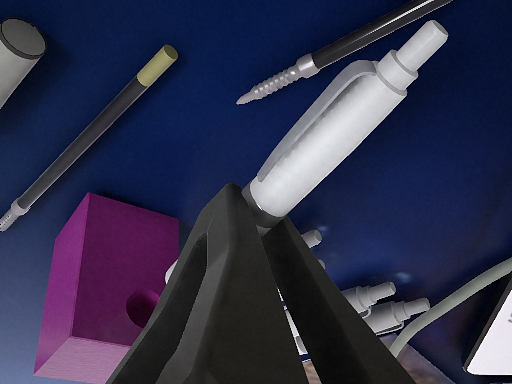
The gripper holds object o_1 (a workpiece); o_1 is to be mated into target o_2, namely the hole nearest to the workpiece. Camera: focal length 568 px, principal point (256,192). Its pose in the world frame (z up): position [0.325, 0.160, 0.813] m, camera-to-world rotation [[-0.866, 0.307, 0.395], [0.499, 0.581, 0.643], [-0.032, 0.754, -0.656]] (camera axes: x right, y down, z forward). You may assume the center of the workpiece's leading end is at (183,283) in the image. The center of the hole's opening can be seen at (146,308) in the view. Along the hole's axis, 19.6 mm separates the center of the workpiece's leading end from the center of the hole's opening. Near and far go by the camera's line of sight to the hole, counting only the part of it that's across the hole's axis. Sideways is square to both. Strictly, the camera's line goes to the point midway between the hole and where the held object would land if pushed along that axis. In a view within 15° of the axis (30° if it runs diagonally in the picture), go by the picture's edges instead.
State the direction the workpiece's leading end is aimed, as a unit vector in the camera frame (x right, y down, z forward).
[-0.57, 0.59, 0.57]

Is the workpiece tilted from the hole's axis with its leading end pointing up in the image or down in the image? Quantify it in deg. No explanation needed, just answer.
2 deg down

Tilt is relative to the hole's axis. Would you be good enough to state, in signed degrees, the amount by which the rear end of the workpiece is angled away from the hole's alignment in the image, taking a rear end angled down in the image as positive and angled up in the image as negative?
-2°

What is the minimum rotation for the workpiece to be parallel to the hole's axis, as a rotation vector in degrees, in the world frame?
[-2, 5, 1]

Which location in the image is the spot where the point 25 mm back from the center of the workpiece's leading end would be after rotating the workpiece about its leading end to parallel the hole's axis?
(229,241)

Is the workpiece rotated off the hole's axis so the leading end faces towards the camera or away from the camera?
Towards

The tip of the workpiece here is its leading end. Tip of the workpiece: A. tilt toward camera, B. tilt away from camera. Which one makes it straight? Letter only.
B

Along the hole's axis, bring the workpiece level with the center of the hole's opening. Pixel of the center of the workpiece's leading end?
(152,310)

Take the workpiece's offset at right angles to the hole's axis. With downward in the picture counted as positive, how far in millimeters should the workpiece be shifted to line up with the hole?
-1.7 mm

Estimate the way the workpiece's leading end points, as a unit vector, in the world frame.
[0.90, 0.42, 0.09]

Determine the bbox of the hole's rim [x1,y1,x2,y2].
[125, 288, 165, 329]

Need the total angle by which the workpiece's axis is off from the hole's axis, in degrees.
5
